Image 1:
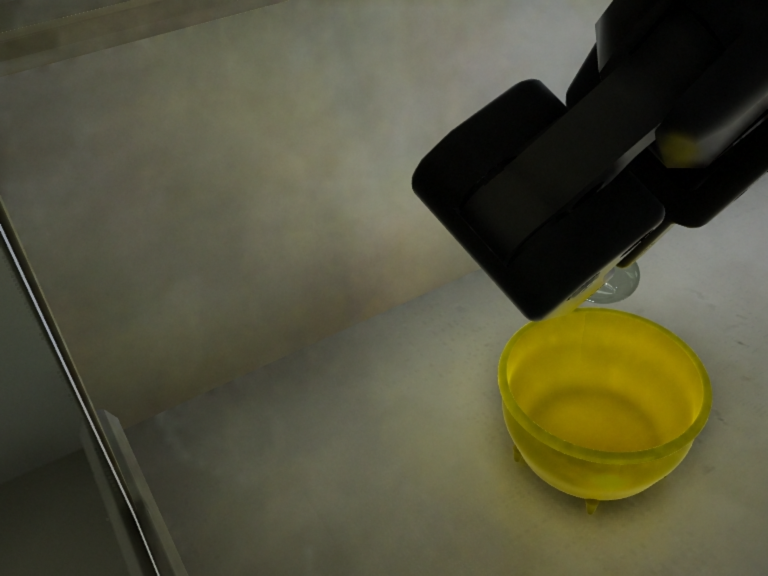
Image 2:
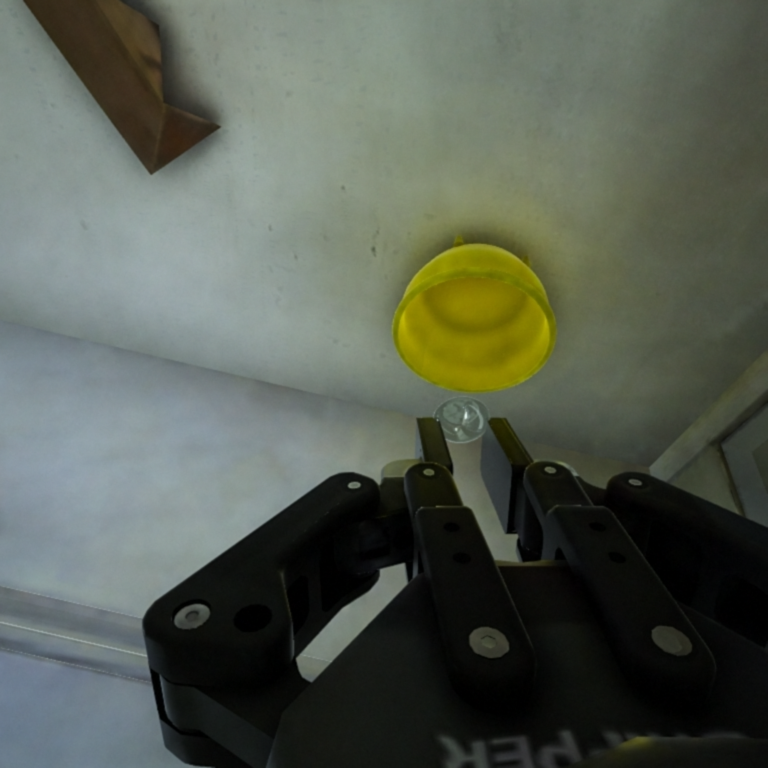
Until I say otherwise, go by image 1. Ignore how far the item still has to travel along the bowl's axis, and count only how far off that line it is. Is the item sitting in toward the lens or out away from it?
out
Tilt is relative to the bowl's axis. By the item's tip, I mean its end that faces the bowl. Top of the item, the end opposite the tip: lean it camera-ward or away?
Away
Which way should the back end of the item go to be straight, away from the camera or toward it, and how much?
Away from the camera, 9.9 degrees.
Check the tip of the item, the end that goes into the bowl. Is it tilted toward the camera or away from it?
Away from it
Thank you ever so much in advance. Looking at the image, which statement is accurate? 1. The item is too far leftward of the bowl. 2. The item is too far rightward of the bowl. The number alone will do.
1
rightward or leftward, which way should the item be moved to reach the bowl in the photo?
rightward
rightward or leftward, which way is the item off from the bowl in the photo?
leftward
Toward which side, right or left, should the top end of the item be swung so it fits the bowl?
right
